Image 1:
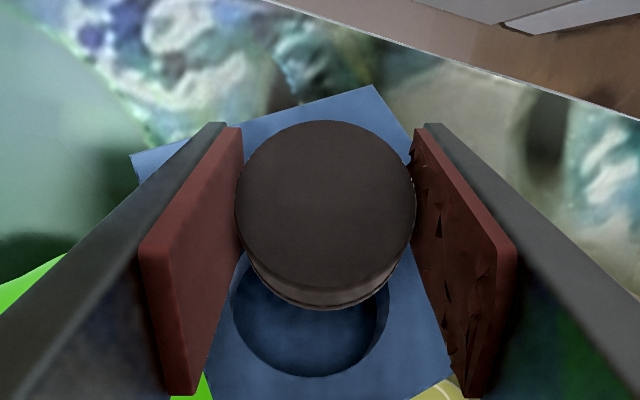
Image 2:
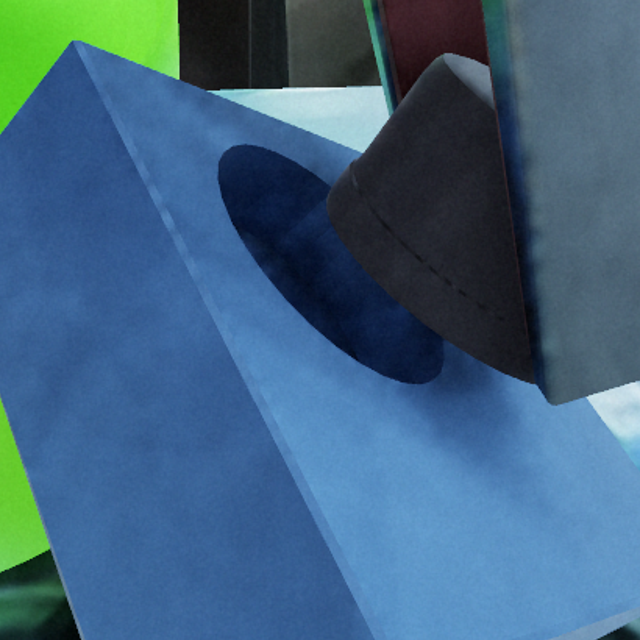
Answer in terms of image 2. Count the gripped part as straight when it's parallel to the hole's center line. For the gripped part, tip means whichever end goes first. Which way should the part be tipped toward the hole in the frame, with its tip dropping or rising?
rising
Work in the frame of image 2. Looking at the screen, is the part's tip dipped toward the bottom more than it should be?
Yes
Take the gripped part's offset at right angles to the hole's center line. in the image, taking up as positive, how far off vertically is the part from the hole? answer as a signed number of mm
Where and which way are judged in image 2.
-10.2 mm
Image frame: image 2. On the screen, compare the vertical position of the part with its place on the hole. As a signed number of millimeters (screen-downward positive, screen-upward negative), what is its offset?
+10.2 mm
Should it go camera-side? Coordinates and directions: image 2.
Yes.
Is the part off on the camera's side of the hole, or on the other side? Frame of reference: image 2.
the other side
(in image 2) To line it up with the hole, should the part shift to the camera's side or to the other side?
the camera's side
